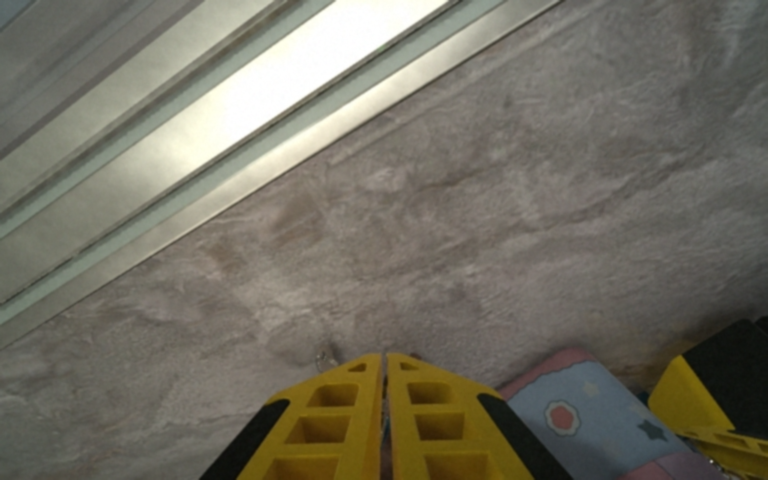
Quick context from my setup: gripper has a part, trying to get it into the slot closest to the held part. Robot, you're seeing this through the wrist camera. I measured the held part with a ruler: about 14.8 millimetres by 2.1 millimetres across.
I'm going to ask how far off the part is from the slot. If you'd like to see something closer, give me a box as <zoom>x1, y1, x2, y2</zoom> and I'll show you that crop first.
<zoom>300, 330, 450, 480</zoom>
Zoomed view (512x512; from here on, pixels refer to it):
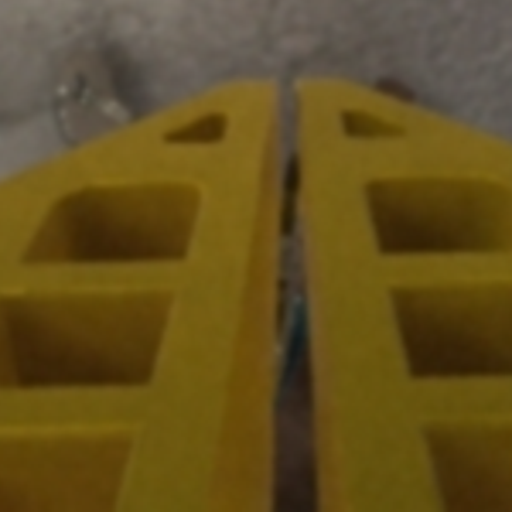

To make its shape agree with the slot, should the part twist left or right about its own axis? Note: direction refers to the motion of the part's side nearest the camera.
Left

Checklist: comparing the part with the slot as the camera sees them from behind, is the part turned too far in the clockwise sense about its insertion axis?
No

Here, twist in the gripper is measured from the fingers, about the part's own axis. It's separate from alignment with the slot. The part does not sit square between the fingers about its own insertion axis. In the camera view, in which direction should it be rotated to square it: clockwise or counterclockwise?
Counterclockwise

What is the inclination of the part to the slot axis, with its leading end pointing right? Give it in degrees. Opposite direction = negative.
1

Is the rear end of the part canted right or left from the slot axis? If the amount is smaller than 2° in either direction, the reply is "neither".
neither

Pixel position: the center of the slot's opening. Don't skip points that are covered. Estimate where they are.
[269, 374]

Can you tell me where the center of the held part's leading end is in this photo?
[276, 363]

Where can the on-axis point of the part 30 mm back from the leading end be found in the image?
[296, 167]

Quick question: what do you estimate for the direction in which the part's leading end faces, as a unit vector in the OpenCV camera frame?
[-0.07, 0.94, 0.33]

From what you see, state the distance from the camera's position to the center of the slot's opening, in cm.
12.9 cm

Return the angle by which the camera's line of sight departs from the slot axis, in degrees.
31°

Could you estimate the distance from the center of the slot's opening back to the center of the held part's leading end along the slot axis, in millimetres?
3 mm

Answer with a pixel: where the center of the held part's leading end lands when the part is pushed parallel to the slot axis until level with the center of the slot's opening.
[274, 380]
